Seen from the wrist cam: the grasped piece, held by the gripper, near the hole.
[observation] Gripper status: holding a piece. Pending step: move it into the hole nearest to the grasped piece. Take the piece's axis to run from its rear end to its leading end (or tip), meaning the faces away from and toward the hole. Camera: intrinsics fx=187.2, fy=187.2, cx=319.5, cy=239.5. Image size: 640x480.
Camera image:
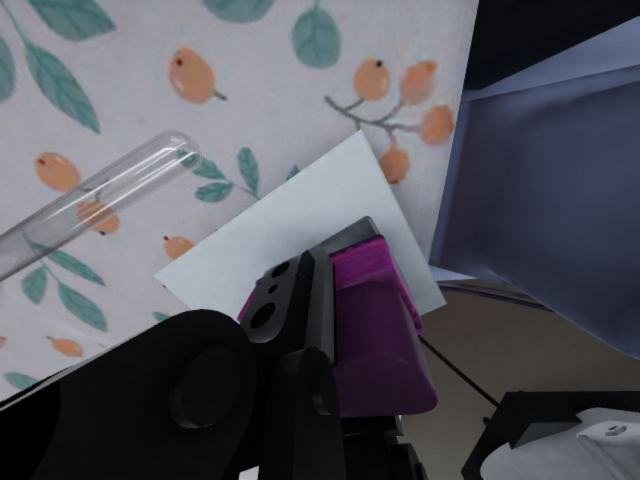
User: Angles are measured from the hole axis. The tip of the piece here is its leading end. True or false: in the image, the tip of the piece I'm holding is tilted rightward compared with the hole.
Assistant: True
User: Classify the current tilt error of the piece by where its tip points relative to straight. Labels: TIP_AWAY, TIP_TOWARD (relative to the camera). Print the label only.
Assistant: TIP_TOWARD
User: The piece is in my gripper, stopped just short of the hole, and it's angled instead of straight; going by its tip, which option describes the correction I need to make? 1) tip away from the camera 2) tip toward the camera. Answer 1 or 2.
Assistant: 1
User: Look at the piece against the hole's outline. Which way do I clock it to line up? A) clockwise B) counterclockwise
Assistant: B
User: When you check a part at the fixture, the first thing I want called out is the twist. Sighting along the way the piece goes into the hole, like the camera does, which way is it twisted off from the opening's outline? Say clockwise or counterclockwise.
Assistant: clockwise
